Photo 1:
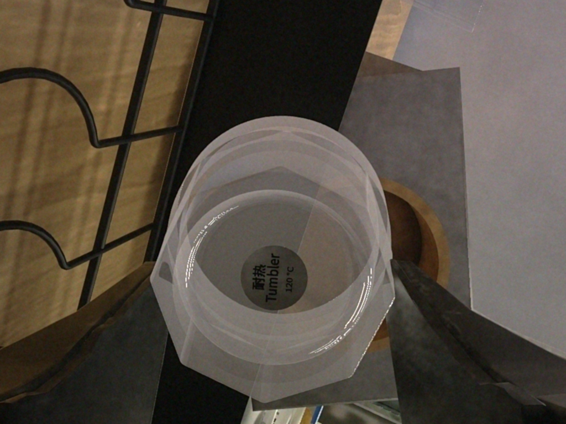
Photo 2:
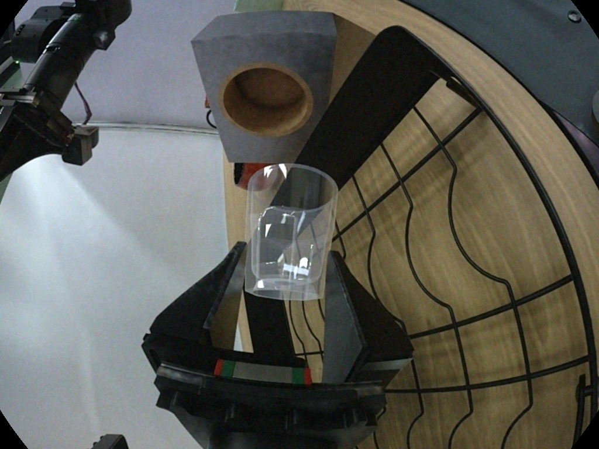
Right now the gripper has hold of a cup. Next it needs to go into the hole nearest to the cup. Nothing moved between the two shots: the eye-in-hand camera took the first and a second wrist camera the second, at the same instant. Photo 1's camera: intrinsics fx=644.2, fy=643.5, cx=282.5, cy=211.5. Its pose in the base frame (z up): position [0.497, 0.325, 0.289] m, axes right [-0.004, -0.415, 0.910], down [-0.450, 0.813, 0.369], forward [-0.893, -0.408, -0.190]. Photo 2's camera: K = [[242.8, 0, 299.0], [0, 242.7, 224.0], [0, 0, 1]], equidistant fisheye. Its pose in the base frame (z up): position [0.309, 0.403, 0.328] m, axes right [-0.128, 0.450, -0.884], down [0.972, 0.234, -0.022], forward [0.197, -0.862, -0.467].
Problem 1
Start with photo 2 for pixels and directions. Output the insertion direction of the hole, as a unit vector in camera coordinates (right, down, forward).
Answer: [0.05, -0.90, 0.42]
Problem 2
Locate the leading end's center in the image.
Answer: (292, 191)
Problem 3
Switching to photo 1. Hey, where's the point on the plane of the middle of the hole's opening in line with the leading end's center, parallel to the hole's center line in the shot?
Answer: (286, 194)
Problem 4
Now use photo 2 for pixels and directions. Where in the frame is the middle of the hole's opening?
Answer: (264, 103)
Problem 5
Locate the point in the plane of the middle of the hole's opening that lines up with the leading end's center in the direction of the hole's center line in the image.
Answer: (297, 133)
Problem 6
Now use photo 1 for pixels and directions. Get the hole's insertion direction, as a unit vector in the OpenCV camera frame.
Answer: [0.03, -0.17, 0.98]
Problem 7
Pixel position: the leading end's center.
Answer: (281, 222)
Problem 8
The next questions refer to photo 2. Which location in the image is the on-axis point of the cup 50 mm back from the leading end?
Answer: (287, 259)
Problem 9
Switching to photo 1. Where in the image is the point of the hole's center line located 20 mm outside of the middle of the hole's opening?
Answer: (361, 279)
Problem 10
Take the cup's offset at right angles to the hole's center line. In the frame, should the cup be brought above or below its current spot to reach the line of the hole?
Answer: Below
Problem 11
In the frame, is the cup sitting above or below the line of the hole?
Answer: Above
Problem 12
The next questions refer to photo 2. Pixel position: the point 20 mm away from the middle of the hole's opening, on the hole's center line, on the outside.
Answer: (260, 120)
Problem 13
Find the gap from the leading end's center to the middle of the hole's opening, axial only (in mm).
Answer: 59.8 mm
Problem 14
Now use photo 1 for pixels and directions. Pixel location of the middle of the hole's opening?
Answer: (357, 266)
